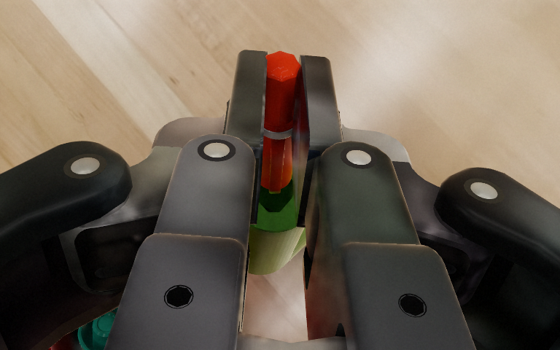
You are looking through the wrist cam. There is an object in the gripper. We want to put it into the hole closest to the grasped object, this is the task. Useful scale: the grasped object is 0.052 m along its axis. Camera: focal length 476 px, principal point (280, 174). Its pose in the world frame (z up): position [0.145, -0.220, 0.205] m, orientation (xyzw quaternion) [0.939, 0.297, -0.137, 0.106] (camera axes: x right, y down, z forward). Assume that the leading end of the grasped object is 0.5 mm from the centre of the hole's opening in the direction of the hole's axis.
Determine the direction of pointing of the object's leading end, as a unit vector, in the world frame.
[0.06, -0.64, -0.77]
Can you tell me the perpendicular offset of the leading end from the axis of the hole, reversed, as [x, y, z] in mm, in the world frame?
[2.5, -2.7, 2.5]
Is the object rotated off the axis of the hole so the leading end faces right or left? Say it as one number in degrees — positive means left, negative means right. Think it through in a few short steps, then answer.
Leading end at (273, 176)
50 mm back along its center line: (280, 73)
If it were straight, that would be at (299, 73)
The difference has a component of 18.3 px left
At about 4.51 px/mm, that's 18.3 / 4.51 = 4.1 mm
Its back end leans asin(4.1 / 50) = 5° that way, so its leading end points right
=> -5
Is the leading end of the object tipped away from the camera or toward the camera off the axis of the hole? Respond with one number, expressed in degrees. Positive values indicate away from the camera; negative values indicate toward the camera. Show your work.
If it were straight, the object would be seen about 28° from end-on
It's seen about 27° from end-on
Its back end leans 28 - 27 = 1° toward the camera, so its leading end points away from the camera
=> +1
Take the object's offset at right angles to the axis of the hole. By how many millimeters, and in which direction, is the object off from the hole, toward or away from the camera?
4.4 mm away from the camera
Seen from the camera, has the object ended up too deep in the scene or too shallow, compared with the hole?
Too deep
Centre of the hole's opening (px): (272, 189)
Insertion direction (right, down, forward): [-0.13, 0.46, 0.88]
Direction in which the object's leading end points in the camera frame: [-0.04, 0.46, 0.89]
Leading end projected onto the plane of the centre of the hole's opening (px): (273, 177)
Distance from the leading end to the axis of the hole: 4.4 mm
